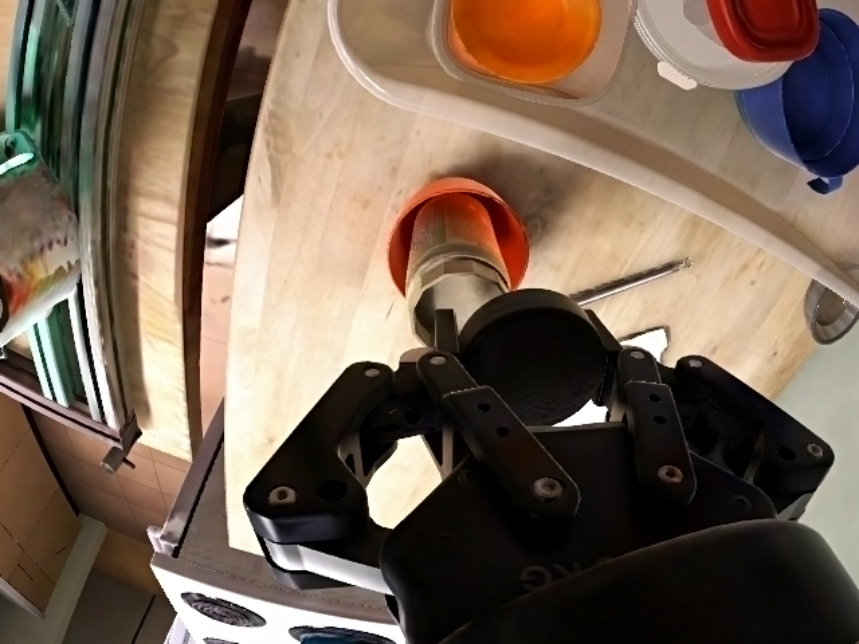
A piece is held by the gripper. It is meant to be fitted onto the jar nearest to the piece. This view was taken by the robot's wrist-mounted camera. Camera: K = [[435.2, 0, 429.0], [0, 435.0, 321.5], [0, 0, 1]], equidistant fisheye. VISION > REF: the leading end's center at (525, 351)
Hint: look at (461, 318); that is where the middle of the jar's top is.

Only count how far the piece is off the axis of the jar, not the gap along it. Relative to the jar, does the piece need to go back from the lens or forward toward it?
Back from the lens, 2 mm.
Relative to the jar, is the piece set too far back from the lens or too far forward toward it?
Too far forward toward the lens, 2 mm.
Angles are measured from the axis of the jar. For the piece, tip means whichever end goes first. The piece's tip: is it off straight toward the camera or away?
Away, by 4°.
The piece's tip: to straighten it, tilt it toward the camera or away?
Toward, by 4°.
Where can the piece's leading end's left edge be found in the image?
(456, 366)
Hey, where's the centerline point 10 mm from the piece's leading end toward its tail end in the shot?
(531, 368)
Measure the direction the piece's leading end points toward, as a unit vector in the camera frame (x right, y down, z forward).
[0.00, -0.48, 0.88]
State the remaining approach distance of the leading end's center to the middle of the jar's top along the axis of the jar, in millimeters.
32 mm
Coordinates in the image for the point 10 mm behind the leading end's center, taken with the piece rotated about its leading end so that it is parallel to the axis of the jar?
(531, 370)
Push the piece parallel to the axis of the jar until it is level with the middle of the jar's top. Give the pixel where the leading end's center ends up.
(510, 304)
